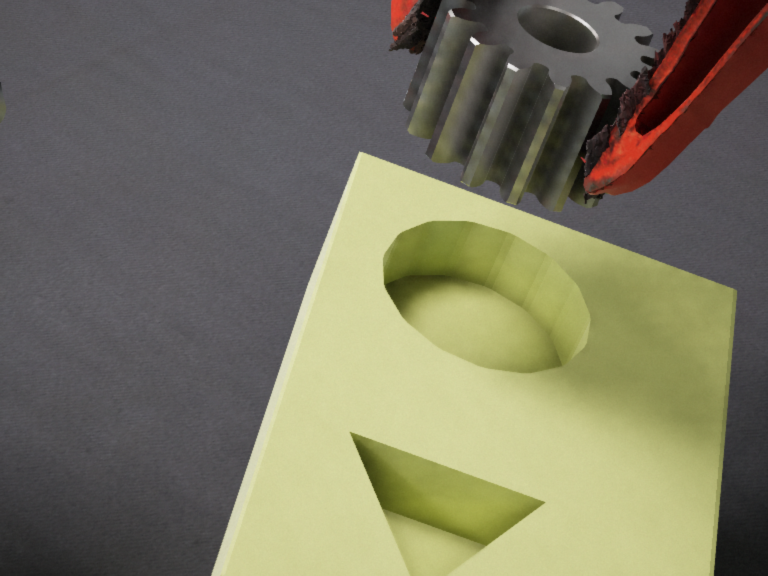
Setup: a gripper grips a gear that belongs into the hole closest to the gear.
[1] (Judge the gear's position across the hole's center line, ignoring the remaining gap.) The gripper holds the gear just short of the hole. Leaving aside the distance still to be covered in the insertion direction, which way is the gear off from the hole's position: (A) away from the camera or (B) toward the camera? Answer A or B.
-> B
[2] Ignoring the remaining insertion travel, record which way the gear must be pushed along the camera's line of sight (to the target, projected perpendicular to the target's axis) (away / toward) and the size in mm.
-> Away, 4 mm
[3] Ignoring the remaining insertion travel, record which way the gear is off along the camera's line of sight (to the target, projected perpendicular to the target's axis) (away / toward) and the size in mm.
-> Toward, 4 mm
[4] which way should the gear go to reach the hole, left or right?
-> right
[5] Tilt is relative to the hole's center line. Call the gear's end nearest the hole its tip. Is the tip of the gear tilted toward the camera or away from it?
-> toward
